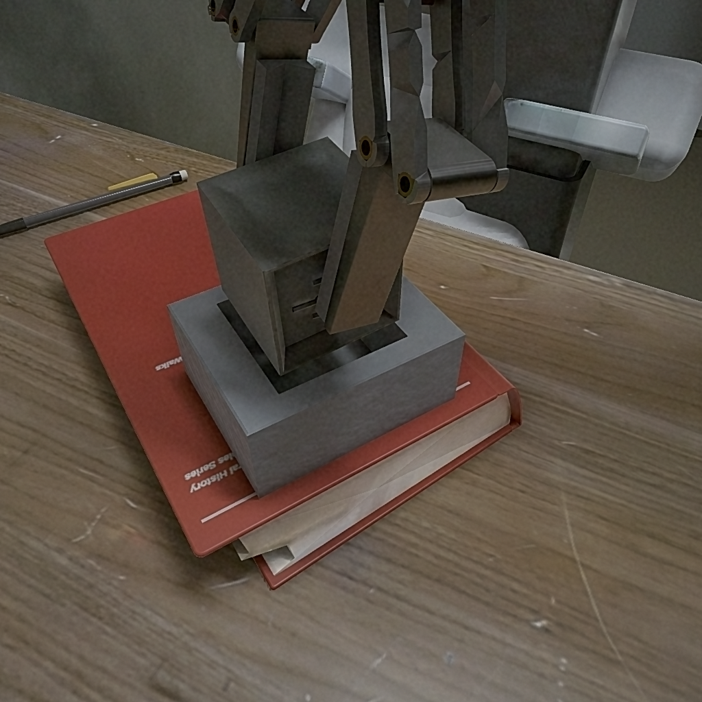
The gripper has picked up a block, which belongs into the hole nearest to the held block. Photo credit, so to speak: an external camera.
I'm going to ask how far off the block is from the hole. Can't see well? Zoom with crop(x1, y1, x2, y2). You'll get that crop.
crop(160, 80, 550, 470)
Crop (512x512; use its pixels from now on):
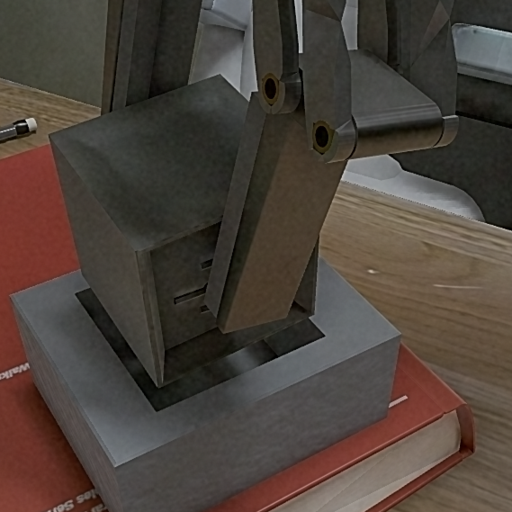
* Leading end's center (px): [195, 294]
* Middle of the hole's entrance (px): [196, 314]
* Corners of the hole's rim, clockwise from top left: [74, 293], [229, 234], [326, 336], [156, 412]
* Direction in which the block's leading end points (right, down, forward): [0.02, 0.63, 0.78]
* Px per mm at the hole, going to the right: 3.1
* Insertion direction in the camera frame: [0.00, 0.69, 0.72]
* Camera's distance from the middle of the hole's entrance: 27.3 cm
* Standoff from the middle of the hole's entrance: 8 mm
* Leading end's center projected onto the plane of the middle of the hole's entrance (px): [196, 311]
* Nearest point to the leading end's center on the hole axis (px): [195, 296]
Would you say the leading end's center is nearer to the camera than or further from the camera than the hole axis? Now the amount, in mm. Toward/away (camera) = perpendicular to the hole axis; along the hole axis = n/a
1 mm further
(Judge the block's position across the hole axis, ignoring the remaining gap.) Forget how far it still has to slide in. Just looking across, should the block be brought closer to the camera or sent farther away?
closer
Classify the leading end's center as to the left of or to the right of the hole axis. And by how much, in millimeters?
0 mm
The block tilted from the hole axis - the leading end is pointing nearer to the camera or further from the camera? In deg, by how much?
4.6 degrees further
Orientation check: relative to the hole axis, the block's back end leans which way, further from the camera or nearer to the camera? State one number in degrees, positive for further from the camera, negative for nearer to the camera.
-4.6
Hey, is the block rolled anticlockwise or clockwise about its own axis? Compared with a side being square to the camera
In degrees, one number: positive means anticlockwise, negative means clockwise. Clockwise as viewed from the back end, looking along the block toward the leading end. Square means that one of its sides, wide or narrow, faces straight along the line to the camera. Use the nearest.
+24.7
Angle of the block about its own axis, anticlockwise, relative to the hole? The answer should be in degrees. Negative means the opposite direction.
-0.3
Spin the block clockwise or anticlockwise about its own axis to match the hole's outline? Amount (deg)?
0.3 degrees anticlockwise
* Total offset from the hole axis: 1 mm
